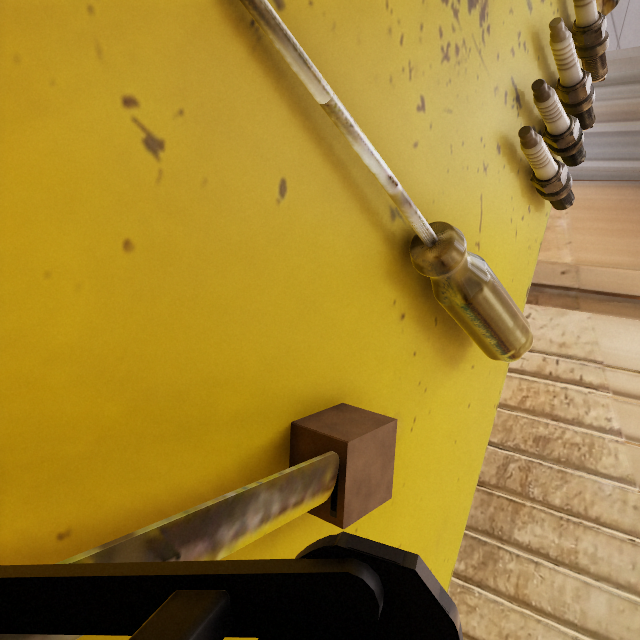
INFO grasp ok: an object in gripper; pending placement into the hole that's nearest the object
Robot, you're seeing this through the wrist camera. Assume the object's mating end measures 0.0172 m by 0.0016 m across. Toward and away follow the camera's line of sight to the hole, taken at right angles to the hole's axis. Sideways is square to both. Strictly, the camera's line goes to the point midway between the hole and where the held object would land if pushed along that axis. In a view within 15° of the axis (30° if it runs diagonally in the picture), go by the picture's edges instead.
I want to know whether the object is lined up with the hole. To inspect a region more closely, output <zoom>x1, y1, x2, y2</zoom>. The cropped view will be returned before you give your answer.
<zoom>150, 360, 390, 600</zoom>
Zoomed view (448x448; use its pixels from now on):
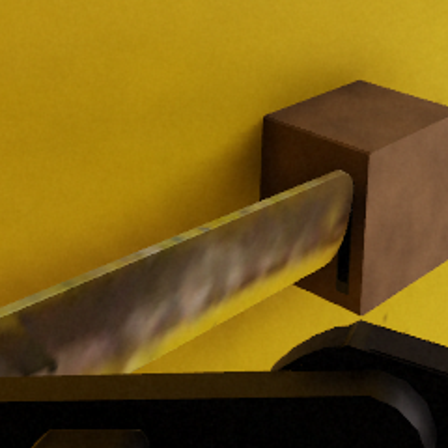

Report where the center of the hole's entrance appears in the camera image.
(344, 236)

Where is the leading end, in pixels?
(346, 210)

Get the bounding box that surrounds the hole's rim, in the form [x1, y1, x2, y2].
[337, 188, 352, 284]

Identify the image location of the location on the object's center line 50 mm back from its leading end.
(177, 289)

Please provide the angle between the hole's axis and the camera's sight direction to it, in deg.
44 deg

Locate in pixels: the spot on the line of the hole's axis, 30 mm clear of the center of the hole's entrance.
(231, 298)

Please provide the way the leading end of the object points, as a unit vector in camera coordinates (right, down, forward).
[0.50, 0.00, 0.86]

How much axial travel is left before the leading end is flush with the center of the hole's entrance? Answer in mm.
1.1 mm

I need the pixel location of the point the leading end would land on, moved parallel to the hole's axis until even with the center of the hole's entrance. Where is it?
(350, 208)

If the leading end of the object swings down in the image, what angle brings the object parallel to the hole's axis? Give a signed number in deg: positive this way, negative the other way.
-1

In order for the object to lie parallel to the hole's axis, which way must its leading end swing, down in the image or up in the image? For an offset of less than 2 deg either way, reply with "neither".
neither

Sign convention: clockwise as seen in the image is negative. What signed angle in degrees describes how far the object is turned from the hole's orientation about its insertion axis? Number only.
-4

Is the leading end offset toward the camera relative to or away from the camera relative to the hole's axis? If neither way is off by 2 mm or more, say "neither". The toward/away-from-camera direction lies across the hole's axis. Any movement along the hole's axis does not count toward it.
Toward

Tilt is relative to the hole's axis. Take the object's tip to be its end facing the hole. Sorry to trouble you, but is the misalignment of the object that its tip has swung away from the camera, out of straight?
Yes

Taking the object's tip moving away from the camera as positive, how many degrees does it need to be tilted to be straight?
-12°
